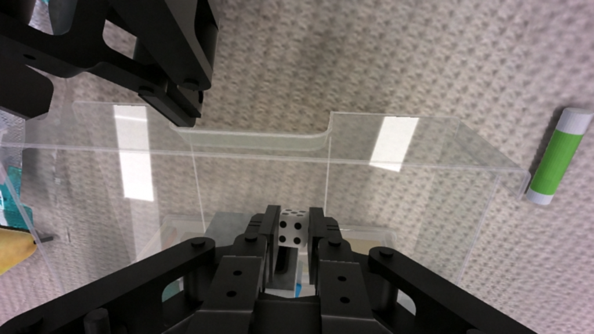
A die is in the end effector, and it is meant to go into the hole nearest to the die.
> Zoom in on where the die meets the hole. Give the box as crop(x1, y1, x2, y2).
crop(210, 160, 360, 310)
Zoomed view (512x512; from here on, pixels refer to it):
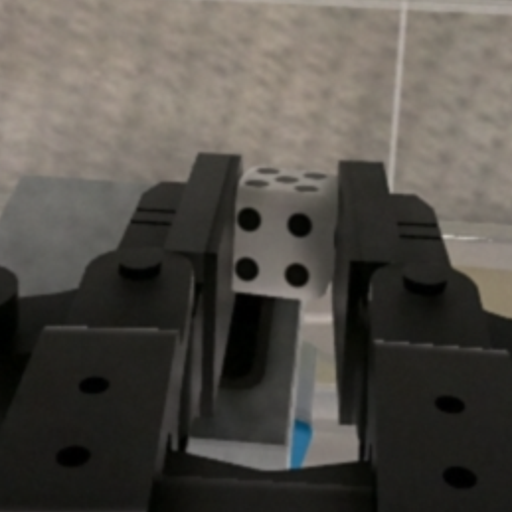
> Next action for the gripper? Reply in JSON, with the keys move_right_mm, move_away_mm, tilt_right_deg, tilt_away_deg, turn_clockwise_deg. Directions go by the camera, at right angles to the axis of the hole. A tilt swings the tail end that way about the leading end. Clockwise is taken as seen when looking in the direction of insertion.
{"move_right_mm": -13.7, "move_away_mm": -2.4, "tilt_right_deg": -2, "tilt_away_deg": -21, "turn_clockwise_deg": -7}
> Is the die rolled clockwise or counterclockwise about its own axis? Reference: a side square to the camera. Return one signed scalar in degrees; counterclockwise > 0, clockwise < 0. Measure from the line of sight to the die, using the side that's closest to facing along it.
-11
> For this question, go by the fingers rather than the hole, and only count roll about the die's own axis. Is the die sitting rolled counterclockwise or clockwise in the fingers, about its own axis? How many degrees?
Clockwise, 10 degrees
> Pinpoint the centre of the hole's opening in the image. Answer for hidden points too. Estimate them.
(191, 322)
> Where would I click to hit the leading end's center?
(281, 281)
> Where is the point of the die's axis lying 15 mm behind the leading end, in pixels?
(286, 184)
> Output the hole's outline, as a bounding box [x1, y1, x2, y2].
[107, 271, 265, 380]
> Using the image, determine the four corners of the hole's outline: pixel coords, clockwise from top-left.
(138, 271), (265, 280), (250, 380), (107, 368)
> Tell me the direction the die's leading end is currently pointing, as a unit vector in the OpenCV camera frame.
[-0.05, 0.99, 0.12]
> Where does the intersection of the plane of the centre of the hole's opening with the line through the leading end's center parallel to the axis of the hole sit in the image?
(280, 309)
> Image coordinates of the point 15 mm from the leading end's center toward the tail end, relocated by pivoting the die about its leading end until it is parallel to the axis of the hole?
(283, 201)
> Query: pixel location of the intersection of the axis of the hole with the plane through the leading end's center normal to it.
(190, 293)
